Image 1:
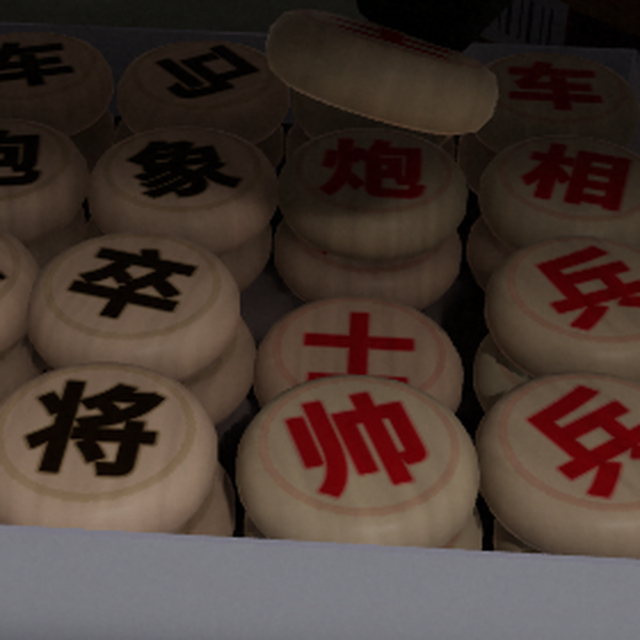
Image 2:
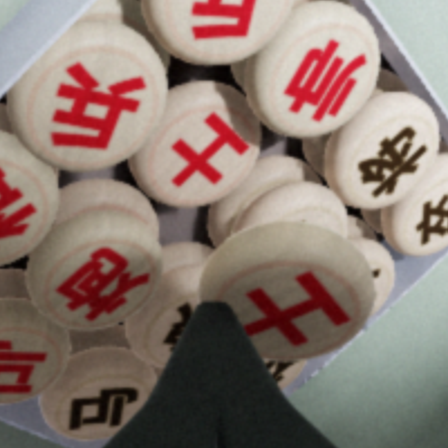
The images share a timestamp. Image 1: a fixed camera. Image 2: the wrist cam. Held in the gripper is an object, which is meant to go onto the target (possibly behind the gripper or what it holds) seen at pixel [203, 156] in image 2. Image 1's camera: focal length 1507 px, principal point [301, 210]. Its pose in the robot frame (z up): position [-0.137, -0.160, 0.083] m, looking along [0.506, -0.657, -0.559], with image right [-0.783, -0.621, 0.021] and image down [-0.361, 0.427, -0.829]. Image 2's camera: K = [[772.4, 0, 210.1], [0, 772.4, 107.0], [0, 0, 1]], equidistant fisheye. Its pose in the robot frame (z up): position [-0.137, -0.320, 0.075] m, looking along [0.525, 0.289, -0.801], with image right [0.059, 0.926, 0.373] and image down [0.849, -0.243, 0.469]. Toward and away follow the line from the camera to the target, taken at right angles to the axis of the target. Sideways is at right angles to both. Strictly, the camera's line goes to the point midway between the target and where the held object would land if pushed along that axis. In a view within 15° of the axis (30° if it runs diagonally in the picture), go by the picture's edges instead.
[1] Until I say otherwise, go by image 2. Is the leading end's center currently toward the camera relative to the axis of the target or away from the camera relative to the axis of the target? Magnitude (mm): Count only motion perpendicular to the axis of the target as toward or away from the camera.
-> away, 0.2 mm
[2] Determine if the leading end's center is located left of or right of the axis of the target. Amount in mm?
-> left, 0.2 mm
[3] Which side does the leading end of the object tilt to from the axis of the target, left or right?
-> right
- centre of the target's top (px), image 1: [359, 349]
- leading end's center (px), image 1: [371, 105]
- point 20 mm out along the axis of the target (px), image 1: [366, 218]
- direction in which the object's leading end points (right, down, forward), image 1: [-0.28, 0.94, 0.21]
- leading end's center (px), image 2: [286, 276]
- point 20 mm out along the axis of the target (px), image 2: [246, 217]
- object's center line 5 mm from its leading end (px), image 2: [286, 299]
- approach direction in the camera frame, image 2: [-0.37, -0.47, 0.80]
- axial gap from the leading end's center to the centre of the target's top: 35.3 mm
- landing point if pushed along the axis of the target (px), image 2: [202, 157]
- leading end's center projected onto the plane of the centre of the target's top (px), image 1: [358, 348]
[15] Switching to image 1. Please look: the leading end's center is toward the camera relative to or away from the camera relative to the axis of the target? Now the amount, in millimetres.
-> away, 0.2 mm
